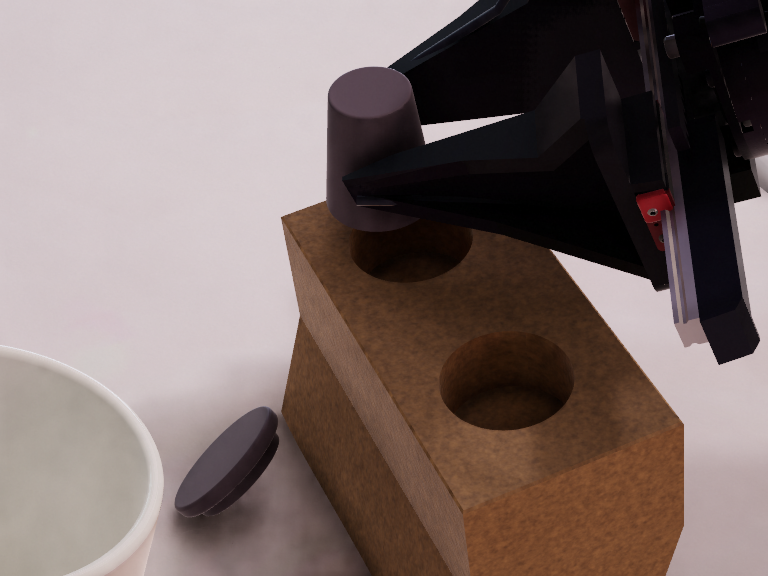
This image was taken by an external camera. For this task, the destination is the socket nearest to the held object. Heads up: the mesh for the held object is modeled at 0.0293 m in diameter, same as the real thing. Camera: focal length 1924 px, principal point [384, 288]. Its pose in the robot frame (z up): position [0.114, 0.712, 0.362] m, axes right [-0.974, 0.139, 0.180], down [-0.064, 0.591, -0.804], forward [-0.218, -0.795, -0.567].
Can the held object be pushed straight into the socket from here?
No. Shift the held object 6.1 mm to the right and 7.3 mm nearer to the camera. Then guide it straight in.

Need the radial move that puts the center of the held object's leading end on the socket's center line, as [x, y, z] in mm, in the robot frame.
[-5.6, 7.6, 0.9]

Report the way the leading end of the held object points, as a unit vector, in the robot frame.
[-0.28, -0.12, -0.95]

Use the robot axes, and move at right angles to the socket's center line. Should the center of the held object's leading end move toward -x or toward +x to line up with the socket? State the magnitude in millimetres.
-x, 5.6 mm
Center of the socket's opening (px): [410, 239]
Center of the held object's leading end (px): [381, 194]
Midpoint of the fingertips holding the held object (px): [349, 156]
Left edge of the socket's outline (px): [348, 247]
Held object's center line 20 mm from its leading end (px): [374, 136]
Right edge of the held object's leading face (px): [435, 187]
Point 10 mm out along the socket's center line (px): [406, 211]
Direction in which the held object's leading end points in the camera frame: [0.08, 0.71, 0.69]
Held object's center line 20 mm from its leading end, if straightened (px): [372, 136]
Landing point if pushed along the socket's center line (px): [385, 224]
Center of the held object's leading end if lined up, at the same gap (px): [406, 209]
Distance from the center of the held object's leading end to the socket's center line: 9.5 mm
